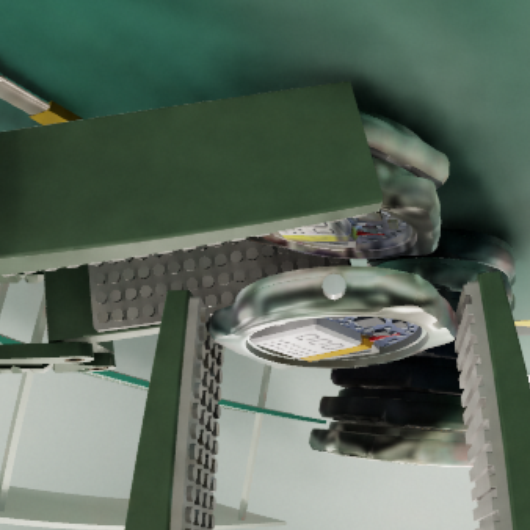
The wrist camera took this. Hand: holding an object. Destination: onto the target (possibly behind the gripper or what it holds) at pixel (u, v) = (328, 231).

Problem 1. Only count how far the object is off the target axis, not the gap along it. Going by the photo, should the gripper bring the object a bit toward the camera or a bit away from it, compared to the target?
A bit toward the camera, 4 mm.
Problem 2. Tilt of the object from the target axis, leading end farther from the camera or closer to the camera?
farther
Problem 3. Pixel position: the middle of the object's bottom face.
(335, 303)
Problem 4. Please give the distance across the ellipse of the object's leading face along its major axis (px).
203
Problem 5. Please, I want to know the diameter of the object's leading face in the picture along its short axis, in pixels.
70
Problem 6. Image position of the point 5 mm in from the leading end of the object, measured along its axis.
(336, 325)
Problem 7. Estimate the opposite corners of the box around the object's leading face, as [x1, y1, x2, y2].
[234, 262, 437, 333]
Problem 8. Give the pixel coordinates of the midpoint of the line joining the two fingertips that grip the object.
(335, 308)
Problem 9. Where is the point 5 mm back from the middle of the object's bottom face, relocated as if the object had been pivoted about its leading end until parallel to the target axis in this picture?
(332, 325)
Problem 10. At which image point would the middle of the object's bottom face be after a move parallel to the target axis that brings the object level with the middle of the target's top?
(344, 240)
